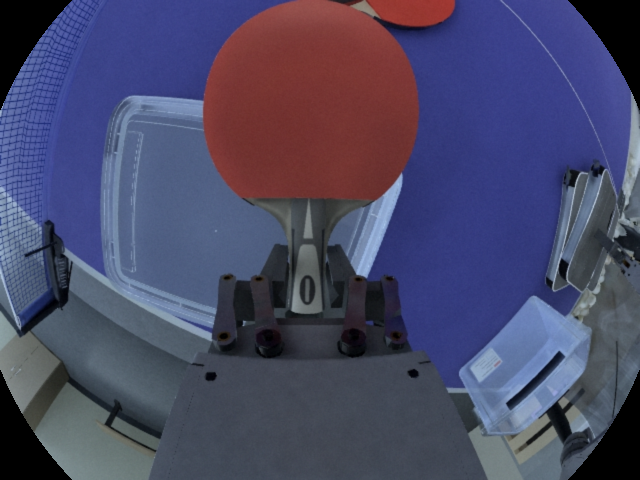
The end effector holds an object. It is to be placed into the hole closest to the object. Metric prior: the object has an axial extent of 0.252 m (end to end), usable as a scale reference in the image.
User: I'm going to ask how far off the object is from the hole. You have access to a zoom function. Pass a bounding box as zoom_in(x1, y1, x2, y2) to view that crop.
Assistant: zoom_in(220, 160, 410, 350)
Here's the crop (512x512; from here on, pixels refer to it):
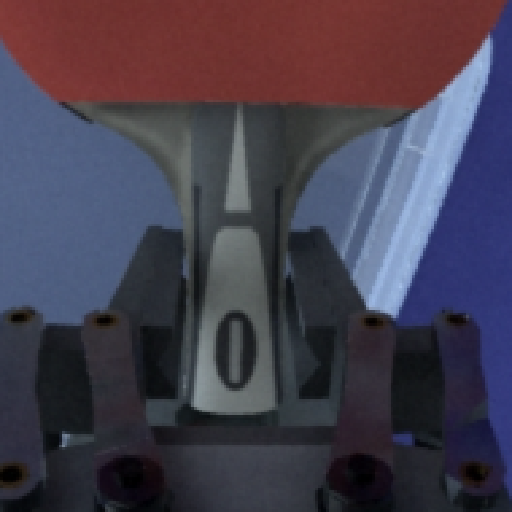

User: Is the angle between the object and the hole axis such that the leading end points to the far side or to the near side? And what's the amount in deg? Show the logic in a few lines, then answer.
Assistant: Leading end at x=234, y=393
50 mm back along its center line: x=236, y=263
If it were straight, that would be at x=235, y=258
The difference has a component of 4.1 px to the near side
At about 1.35 px/mm, that's 4.1 / 1.35 = 3.0 mm
Its back end leans asin(3.0 / 50) = 3° that way, so its leading end points to the far side
Answer: far side, 3°

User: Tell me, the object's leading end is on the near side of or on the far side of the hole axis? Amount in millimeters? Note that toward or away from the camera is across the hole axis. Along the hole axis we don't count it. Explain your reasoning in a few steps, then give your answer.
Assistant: Leading end at x=234, y=393, hole at x=227, y=417
Gap along the axis ≈ 9.5 mm
Pushed straight in, it lands at x=234, y=414
Its miss has a component of 2.7 px to the far side
Scale that way ≈ 1.75 px/mm
Offset = 2.7 / 1.75 = 1.5 mm
Answer: far side, 1.5 mm
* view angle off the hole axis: 52°
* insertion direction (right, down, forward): [-0.03, 0.94, 0.34]
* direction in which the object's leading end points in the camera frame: [-0.04, 0.92, 0.40]
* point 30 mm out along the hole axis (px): x=226, y=344
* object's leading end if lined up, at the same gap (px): x=227, y=395
